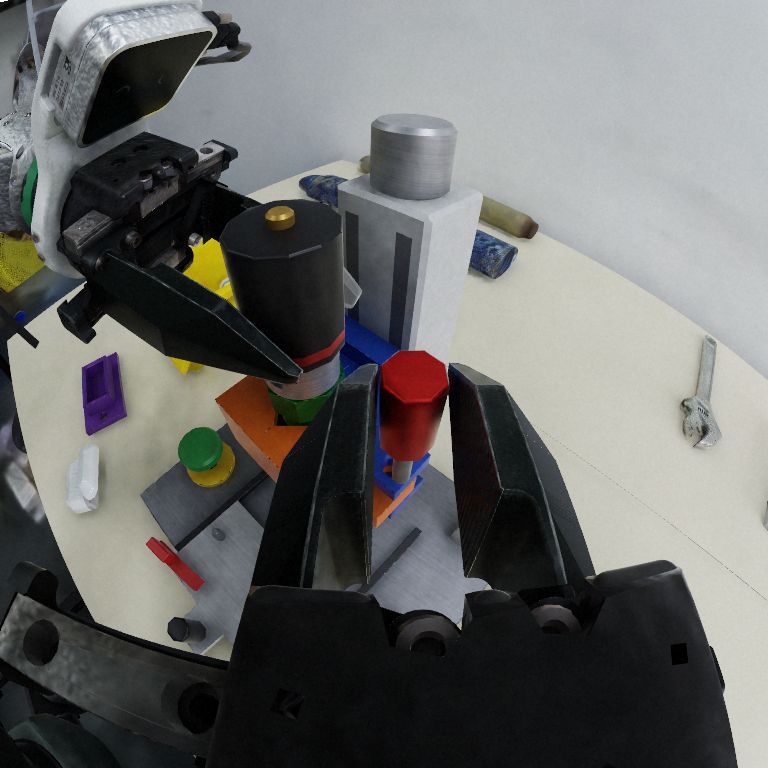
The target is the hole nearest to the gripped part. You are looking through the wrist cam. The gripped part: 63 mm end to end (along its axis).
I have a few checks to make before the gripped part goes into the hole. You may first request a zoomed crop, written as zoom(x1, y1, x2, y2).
zoom(350, 420, 470, 540)
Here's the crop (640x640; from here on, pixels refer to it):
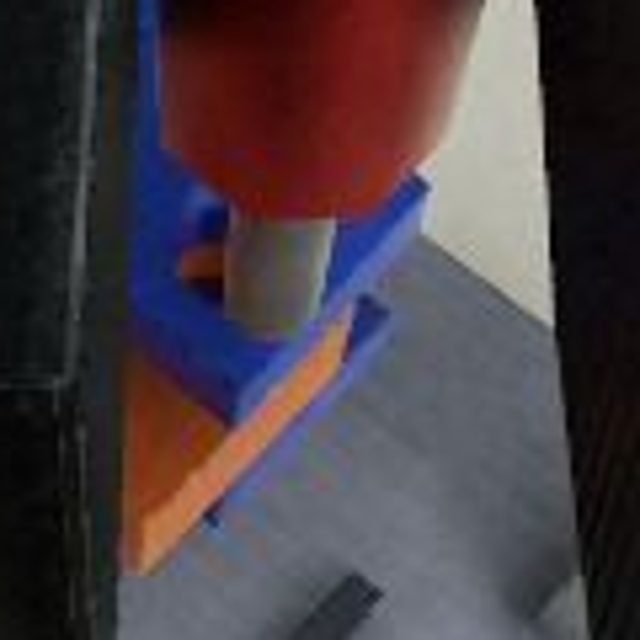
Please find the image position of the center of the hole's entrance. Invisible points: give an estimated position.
(227, 247)
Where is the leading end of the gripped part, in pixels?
(266, 325)
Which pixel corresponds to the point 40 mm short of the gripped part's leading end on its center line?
(307, 33)
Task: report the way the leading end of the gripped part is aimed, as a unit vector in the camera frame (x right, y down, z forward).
[-0.01, 0.59, 0.81]
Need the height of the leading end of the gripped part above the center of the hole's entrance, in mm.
4.5 mm
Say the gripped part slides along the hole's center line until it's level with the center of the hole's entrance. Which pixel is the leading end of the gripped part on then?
(261, 351)
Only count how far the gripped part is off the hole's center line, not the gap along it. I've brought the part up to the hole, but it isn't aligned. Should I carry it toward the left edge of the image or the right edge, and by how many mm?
The left edge, 3.5 mm
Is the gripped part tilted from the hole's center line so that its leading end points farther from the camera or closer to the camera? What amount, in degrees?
farther, 3 deg
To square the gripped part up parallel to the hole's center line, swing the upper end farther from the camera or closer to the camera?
farther
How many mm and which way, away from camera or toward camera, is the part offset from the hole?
7.6 mm toward the camera.
